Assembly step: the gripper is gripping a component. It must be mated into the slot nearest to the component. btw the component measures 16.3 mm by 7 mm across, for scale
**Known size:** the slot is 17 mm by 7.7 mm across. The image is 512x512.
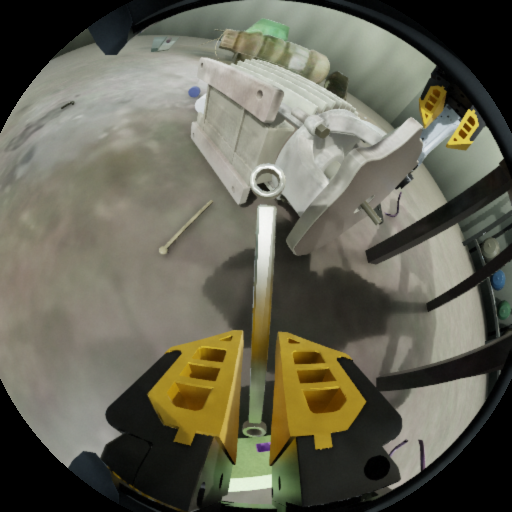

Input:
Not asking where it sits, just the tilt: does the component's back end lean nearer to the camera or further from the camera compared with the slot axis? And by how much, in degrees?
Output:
0 deg
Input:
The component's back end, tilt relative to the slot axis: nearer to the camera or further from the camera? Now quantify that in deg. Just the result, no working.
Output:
0 deg
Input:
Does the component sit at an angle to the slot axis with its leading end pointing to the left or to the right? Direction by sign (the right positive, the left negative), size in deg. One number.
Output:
1
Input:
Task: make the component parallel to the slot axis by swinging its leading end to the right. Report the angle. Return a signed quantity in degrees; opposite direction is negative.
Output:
-1
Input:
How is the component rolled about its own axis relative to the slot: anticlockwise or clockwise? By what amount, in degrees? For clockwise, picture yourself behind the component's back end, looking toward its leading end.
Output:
12 deg clockwise
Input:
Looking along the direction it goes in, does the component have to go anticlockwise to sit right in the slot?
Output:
Yes
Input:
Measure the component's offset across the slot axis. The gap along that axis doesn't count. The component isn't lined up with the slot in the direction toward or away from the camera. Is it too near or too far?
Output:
Too far
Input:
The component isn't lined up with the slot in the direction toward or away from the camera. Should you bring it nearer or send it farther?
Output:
Nearer
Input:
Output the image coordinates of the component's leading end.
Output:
(254, 434)
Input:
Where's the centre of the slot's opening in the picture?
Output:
(268, 446)
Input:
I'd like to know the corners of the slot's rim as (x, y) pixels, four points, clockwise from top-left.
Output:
(256, 444), (278, 440), (281, 448), (258, 452)
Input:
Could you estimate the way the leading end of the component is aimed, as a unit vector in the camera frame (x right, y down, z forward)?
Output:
[-0.04, 0.99, 0.13]
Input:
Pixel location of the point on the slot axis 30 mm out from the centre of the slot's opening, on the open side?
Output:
(273, 427)
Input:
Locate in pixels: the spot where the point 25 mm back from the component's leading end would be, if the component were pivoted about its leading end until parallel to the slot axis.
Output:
(255, 416)
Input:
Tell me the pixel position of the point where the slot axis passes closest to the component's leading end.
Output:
(270, 440)
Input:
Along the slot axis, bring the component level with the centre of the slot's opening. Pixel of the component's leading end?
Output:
(253, 440)
